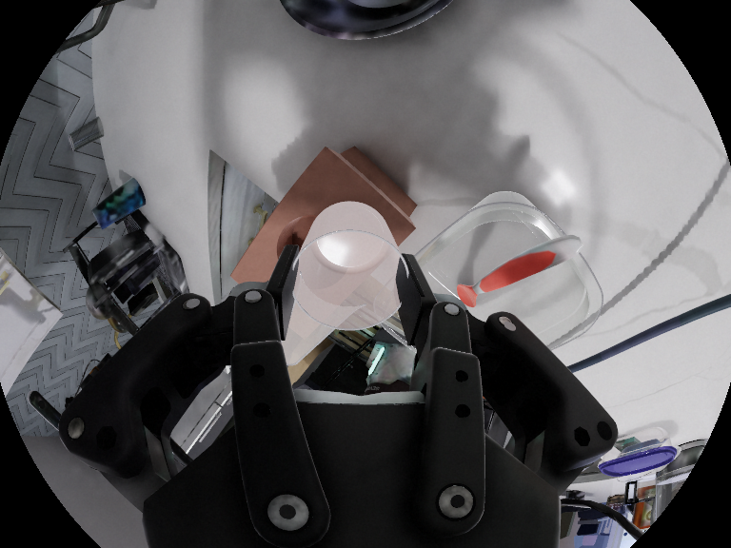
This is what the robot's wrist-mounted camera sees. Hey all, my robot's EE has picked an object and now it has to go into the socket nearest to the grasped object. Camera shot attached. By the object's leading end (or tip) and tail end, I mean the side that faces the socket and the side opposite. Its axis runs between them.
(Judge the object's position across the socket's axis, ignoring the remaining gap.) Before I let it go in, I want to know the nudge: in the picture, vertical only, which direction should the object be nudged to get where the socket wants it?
Down
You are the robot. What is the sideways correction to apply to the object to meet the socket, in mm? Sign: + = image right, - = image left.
-23.9 mm
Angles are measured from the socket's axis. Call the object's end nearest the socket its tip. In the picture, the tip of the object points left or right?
left
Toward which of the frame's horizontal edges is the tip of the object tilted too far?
Toward the top edge
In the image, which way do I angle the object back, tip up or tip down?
Tip down
